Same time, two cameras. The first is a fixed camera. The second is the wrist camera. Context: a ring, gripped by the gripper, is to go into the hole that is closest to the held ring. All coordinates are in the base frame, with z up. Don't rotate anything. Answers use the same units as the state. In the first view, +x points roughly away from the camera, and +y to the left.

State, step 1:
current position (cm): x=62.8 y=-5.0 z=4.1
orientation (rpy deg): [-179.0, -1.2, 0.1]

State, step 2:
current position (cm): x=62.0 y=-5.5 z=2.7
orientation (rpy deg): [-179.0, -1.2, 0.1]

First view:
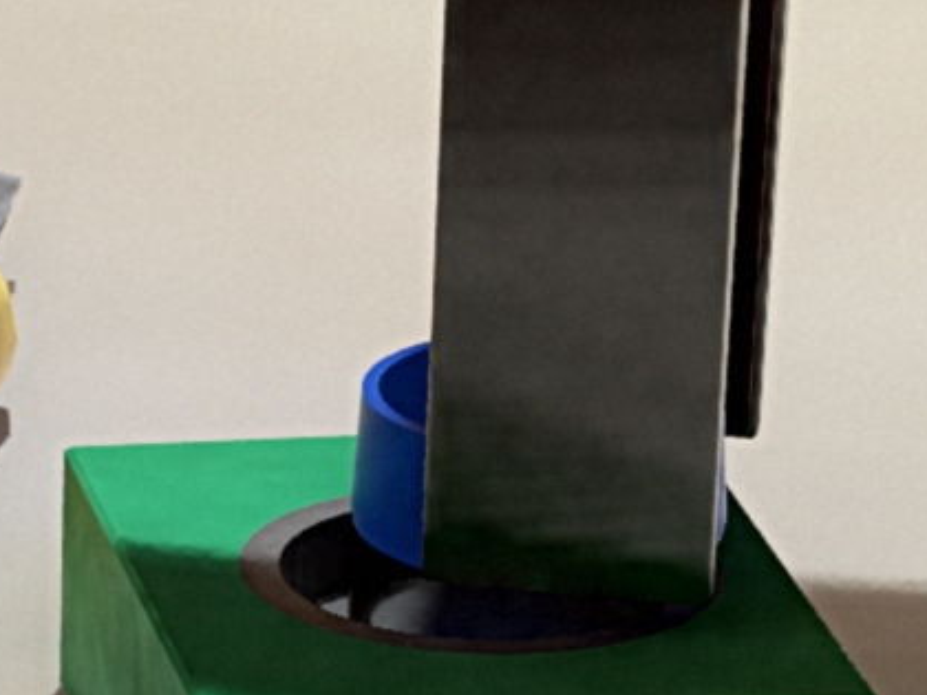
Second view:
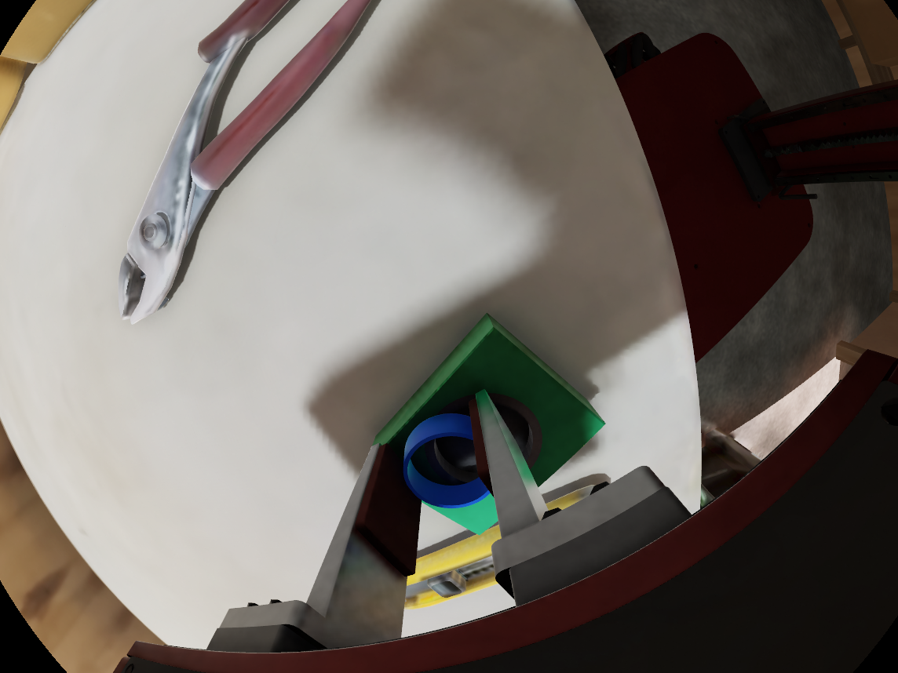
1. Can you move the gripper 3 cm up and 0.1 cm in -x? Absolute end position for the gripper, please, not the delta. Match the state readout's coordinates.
x=61.9 y=-5.5 z=5.7
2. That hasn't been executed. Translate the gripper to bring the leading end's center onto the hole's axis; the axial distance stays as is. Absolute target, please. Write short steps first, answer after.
Now at x=62.0 y=-5.5 z=2.7
Move by x=-1.1 y=0.3 z=0.0
x: 62.0 - 1.1 = 60.9
y: -5.5 + 0.3 = -5.2
z: 2.7 + 0.0 = 2.7
So: x=60.9 y=-5.2 z=2.7
